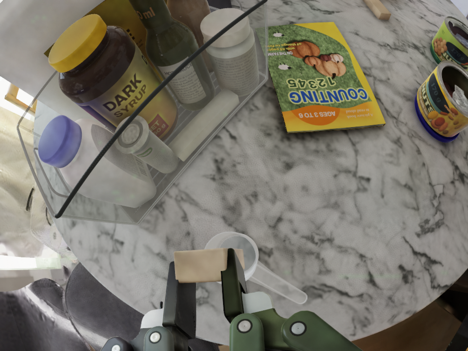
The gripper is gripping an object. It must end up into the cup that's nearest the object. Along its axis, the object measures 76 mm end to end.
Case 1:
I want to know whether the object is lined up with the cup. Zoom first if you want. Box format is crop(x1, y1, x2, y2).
crop(190, 210, 290, 310)
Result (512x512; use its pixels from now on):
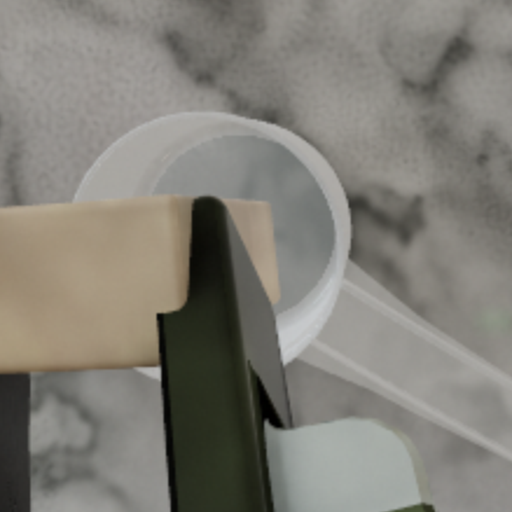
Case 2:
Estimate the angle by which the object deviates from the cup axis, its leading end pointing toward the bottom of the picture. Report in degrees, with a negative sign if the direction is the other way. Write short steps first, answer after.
Leading end at (193, 259)
50 mm back along its center line: (115, 275)
If it were straight, that would be at (116, 305)
The difference has a component of 29.7 px toward the top of the picture
At about 8.85 px/mm, that's 29.7 / 8.85 = 3.4 mm
Its rear end leans asin(3.4 / 50) = 4° that way, so its leading end points toward the bottom of the picture
Answer: 4
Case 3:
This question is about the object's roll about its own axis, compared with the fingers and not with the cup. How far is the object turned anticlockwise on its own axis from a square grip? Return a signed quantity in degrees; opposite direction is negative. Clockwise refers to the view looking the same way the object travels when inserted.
-8
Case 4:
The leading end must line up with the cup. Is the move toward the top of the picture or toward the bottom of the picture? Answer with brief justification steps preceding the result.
Leading end at (193, 259), cup at (202, 251)
Gap along the axis ≈ 18.0 mm
Pushed straight in, it lands at (212, 248)
Its miss has a component of 3.9 px toward the top of the picture
Scale that way ≈ 5.93 px/mm
Offset = 3.9 / 5.93 = 0.7 mm
Answer: down
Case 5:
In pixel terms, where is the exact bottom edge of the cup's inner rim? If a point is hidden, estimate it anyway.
(202, 382)
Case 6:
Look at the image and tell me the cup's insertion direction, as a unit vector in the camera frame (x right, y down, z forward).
[0.15, 0.25, 0.96]
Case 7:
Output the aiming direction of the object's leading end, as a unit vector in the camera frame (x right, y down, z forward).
[0.15, 0.32, 0.94]
